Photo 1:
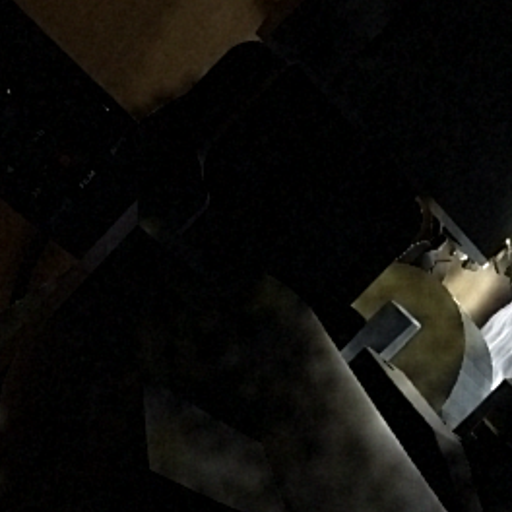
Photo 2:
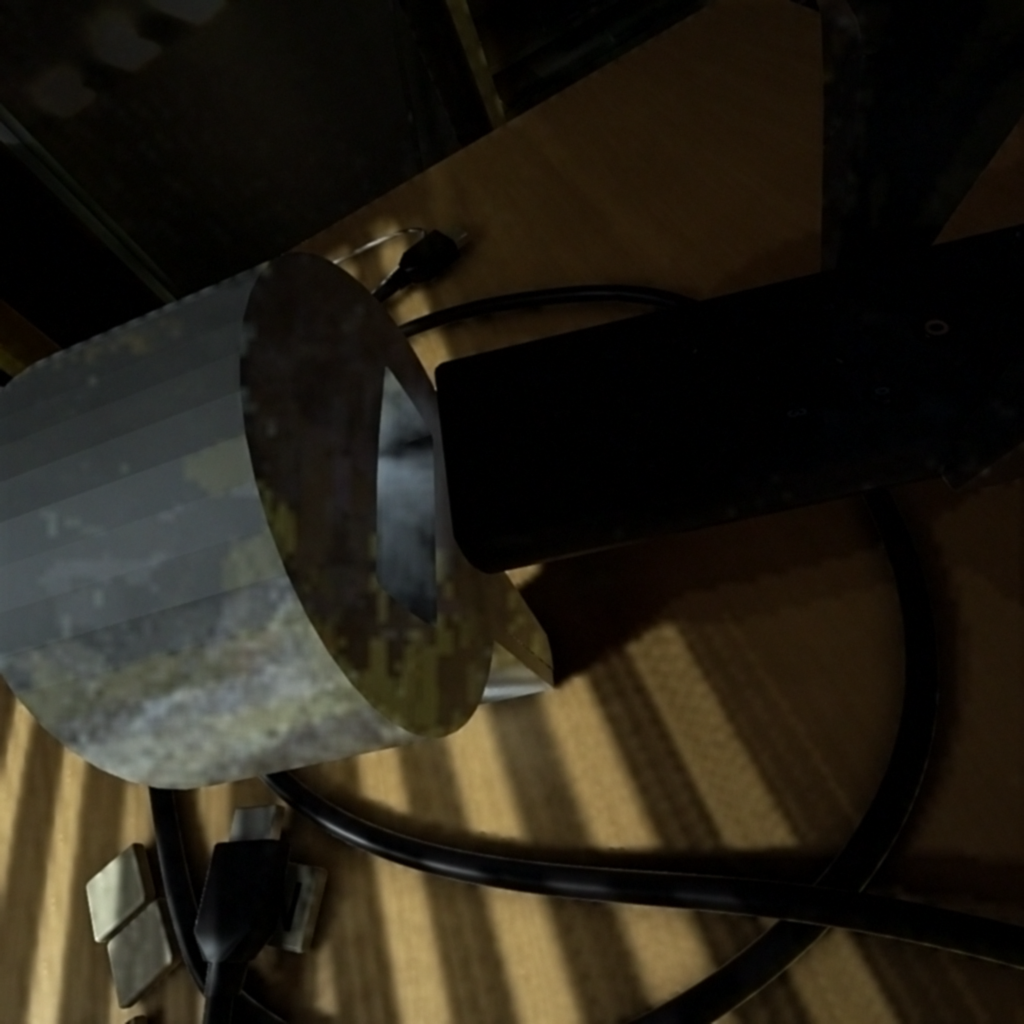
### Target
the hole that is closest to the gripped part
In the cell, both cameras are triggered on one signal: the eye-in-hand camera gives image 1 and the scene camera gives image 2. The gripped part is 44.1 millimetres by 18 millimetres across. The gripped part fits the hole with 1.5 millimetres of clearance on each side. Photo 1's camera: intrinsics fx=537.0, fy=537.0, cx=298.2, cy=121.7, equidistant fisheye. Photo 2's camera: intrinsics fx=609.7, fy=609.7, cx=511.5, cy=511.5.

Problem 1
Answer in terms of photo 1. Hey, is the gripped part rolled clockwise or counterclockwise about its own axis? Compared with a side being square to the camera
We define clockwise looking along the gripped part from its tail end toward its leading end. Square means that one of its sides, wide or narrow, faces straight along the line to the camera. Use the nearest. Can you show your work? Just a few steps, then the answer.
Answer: Across its leading end, its midline runs from (286, 388) to (358, 312)
Square to the camera, that would run from (291, 393) to (353, 308)
So it's rolled about 11° clockwise
=> clockwise

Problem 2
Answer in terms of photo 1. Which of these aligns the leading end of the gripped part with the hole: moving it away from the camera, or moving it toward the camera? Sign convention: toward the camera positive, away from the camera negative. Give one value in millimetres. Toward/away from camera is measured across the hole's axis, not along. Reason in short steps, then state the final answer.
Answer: Photo 1: leading end at (322, 351), hole at (364, 352)
Photo 2: leading end at (452, 469), hole at (408, 490)
Let g be the gap along the axis, d the offset away from photo 1's camera, and s the offset downward in photo 1
s ≈ 9.3 mm
In photo 1 it looks 13.6 mm out along the axis: 0.54 g + 0.84 d - 0.03 s = 13.6
In photo 2 it looks 9.6 mm out along the axis: 0.93 g + 0.32 d + 0.17 s = 9.6
Solving: g = 3.8 mm, d = 14.1 mm
=> +14.1

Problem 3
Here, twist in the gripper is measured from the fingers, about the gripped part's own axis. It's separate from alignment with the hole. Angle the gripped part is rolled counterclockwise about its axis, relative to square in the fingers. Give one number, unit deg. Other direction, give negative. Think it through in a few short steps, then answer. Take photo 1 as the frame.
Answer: Across its leading end, its midline runs from (286, 388) to (358, 312)
Square in the fingers, that would run from (285, 385) to (360, 314)
So it's rolled about 5° counterclockwise
=> +5

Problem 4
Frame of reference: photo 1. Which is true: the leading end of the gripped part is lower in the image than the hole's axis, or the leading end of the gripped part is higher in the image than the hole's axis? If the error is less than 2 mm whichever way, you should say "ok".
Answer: lower

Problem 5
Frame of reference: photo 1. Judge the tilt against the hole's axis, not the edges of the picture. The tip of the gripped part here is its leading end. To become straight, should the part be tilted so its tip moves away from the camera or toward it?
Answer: It should be tilted so its tip moves away from the camera.

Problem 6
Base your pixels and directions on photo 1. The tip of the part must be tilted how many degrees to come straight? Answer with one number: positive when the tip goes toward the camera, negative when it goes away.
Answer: -10°

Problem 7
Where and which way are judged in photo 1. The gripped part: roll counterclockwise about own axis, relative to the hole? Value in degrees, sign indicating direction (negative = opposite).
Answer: +5
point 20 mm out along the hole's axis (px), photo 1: (340, 334)
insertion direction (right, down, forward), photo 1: [0.52, 0.64, 0.57]
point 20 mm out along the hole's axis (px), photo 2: (515, 457)
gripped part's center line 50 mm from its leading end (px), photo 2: (699, 412)
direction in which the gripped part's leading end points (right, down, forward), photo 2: [-0.97, 0.22, 0.06]
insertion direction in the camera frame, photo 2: [-0.94, 0.27, 0.22]
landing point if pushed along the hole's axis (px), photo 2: (435, 474)
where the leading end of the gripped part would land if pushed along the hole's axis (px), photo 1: (327, 354)

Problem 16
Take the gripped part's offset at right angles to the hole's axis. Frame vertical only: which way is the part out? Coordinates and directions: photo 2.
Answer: Toward the top

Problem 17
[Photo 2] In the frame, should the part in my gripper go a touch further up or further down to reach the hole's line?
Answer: down
